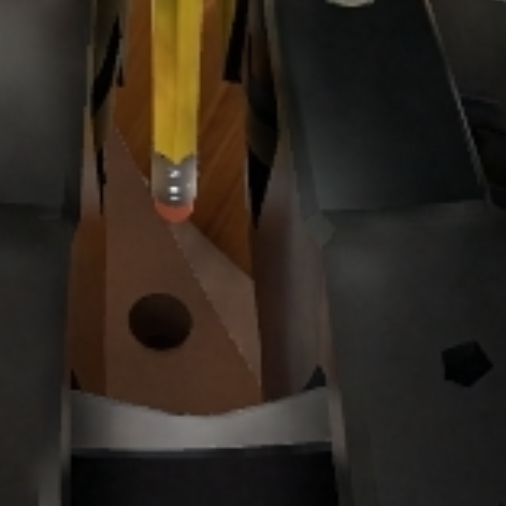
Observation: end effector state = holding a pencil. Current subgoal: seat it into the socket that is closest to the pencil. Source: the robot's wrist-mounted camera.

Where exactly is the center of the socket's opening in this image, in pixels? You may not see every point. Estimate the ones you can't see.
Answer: x=160, y=321
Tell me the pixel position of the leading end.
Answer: x=173, y=207
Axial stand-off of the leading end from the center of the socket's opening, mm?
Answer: 34 mm
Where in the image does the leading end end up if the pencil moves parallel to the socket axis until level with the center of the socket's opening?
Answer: x=171, y=296
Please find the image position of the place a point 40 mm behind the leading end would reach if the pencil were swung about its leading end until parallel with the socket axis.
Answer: x=178, y=48
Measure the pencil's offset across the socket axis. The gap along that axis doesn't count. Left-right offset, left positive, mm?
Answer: -2 mm
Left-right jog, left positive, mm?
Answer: 2 mm
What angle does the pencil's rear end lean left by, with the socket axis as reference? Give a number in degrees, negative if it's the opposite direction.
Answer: 0.4
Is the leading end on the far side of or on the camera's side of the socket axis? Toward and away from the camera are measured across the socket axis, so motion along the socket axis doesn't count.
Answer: Far side
